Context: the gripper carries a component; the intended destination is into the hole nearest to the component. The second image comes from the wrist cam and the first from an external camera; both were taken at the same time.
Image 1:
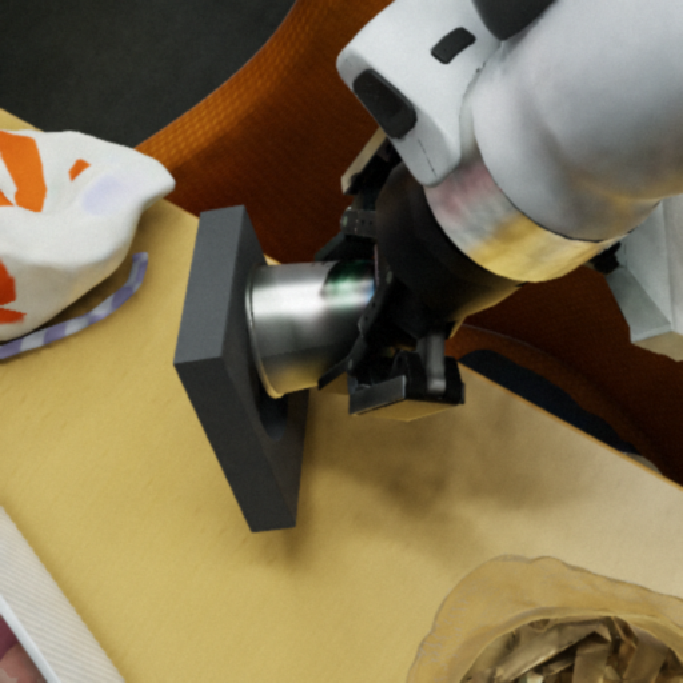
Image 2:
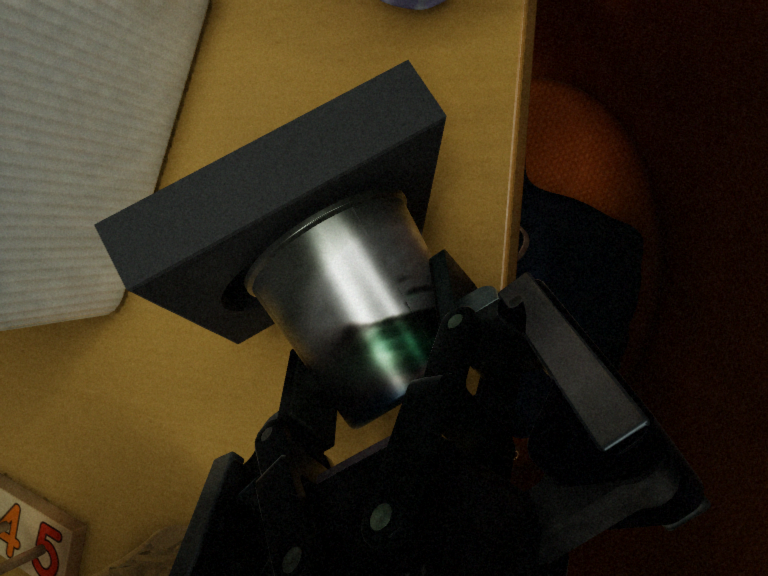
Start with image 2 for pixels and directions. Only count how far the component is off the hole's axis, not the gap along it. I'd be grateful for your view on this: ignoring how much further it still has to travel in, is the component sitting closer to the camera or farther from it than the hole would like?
closer
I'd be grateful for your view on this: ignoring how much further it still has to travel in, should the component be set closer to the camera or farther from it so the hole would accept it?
farther
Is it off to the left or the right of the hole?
right
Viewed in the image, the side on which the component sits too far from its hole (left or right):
Right
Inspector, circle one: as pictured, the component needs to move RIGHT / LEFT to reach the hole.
Left
